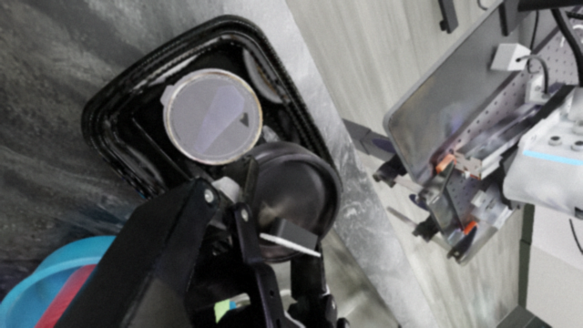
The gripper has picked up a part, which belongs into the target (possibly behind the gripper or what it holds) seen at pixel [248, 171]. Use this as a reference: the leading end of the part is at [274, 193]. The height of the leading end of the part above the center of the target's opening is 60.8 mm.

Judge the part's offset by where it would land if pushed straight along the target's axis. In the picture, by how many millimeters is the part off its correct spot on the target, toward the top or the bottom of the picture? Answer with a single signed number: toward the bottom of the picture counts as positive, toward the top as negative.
-8.5 mm
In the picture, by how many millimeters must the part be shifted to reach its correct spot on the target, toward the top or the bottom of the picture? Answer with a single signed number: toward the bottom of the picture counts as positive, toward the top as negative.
+8.5 mm
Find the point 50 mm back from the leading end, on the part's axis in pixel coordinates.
[307, 236]
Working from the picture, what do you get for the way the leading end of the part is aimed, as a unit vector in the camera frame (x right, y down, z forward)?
[-0.41, -0.35, 0.84]
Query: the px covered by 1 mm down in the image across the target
1.0
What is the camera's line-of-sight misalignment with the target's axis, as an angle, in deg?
28 degrees
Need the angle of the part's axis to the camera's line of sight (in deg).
35 degrees
